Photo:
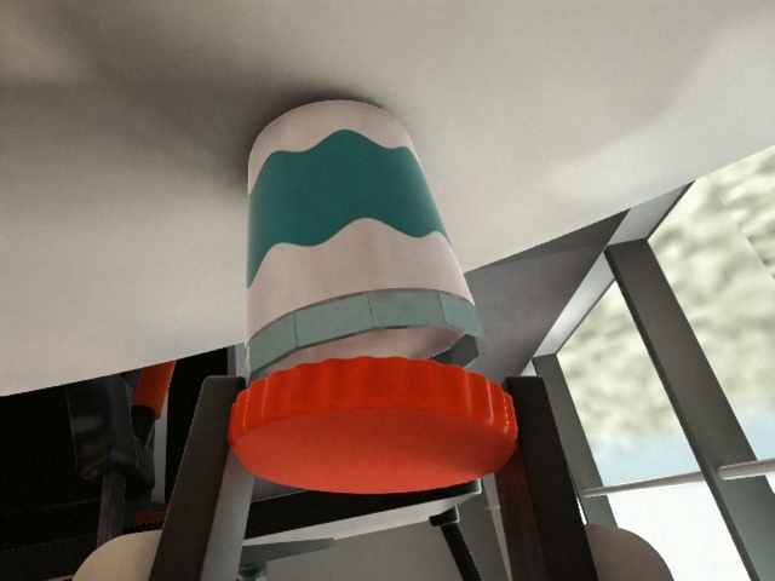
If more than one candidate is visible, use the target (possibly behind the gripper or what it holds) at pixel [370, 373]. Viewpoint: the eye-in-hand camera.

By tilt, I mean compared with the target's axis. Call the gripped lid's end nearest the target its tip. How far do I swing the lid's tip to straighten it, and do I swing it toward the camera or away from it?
9.7°, toward the camera
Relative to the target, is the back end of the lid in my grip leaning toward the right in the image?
No
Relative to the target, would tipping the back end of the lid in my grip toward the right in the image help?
Yes
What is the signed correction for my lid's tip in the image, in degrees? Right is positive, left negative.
-9.6°
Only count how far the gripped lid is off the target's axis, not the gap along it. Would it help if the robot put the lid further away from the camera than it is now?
No
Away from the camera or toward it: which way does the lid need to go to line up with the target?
toward
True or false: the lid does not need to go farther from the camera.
True
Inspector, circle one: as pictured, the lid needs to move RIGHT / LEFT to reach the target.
Right
